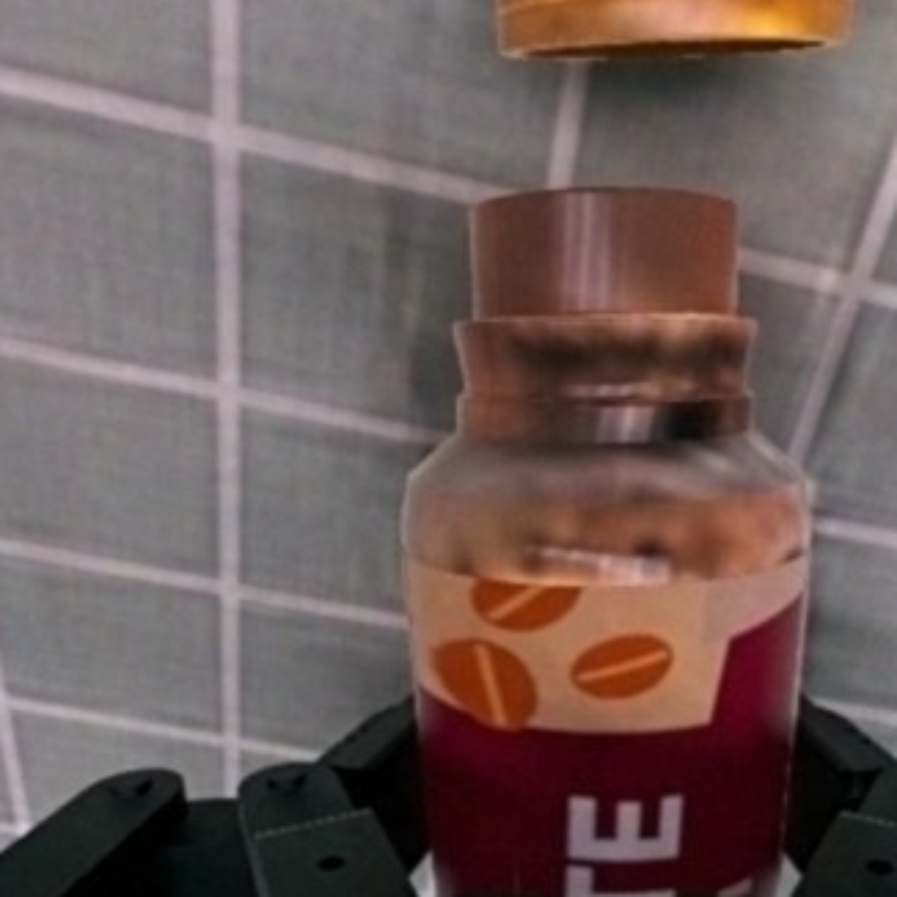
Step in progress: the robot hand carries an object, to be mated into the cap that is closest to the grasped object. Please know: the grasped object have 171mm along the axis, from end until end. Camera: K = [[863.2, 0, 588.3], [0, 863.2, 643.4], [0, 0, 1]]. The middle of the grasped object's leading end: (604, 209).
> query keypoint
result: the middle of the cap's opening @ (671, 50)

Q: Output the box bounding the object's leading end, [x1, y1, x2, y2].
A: [469, 185, 739, 226]

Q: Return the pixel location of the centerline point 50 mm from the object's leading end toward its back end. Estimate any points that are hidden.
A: (605, 602)

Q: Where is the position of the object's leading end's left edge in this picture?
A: (471, 211)

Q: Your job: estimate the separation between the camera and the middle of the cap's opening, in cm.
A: 11.6 cm

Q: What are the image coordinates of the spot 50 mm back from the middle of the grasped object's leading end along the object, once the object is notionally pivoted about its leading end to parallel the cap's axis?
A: (609, 574)

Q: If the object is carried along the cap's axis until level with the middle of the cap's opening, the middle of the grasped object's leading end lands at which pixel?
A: (601, 52)

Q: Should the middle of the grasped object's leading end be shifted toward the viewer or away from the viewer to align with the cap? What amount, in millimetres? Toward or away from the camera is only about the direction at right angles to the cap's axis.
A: Can't tell exactly from this view: somewhere between 12 mm toward and 8 mm away. A closer look or another angle would help.

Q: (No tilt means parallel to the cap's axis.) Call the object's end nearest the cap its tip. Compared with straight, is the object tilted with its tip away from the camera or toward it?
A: It's tilted with its tip away from the camera.

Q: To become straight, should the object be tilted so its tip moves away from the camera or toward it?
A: It should be tilted so its tip moves toward the camera.
